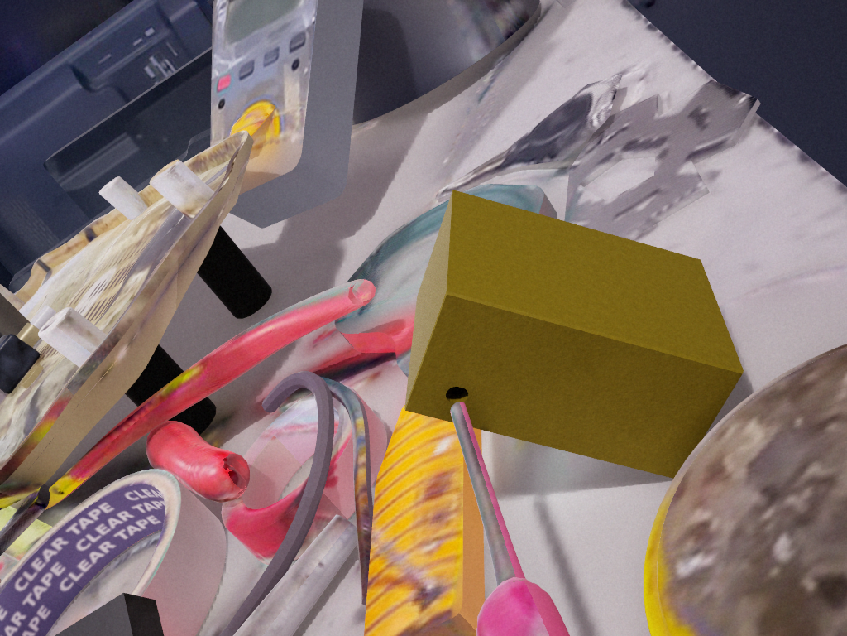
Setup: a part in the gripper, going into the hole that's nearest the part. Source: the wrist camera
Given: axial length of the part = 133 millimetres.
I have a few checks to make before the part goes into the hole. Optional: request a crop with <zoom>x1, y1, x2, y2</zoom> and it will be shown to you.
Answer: <zoom>380, 360, 520, 500</zoom>
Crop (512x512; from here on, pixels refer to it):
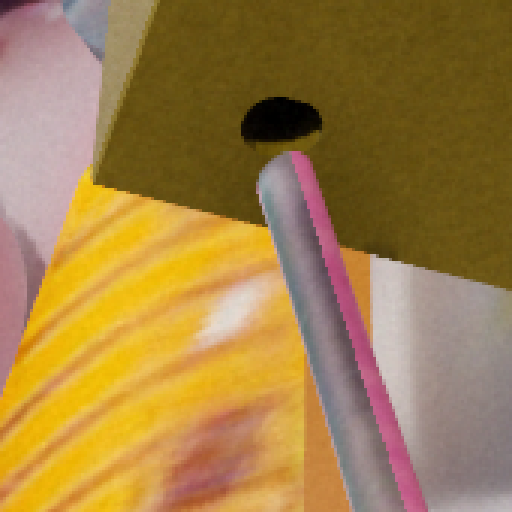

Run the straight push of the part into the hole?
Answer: No. Swing the part's rear end 13° left and 4° away from the camera, pivoting on its leading end. Then guide it straight in.
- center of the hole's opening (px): (282, 127)
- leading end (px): (284, 176)
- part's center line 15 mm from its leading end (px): (337, 326)
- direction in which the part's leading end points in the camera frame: [-0.18, -0.49, 0.85]
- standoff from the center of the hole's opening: 5.1 mm
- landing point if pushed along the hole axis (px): (285, 124)
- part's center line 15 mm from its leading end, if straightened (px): (278, 342)
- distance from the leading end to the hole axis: 0.4 mm
